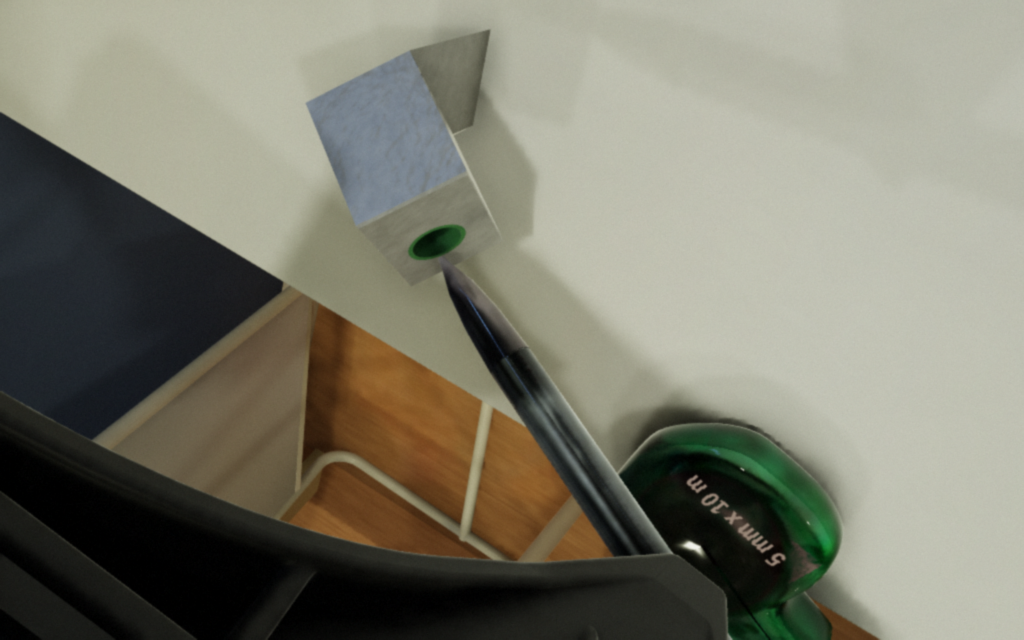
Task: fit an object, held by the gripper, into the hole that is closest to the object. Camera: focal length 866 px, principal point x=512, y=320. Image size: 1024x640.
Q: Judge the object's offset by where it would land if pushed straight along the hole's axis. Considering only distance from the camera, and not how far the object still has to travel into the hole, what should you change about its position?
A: Move it farther from the camera
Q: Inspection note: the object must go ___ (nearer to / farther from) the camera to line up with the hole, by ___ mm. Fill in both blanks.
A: Farther from, 4 mm
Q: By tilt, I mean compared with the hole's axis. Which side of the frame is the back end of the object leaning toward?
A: Right
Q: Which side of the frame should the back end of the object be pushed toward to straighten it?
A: Left
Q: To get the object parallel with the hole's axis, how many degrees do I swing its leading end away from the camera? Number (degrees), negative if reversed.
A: -1
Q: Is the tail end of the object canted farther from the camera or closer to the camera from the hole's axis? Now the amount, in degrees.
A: Closer, 1°
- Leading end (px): x=441, y=258
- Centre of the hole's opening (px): x=437, y=242
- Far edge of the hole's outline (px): x=441, y=253
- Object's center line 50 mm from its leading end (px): x=580, y=462
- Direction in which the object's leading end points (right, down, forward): [-0.54, -0.77, 0.34]
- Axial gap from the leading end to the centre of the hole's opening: 5 mm
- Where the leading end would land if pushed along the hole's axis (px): x=431, y=236
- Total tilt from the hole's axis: 9°
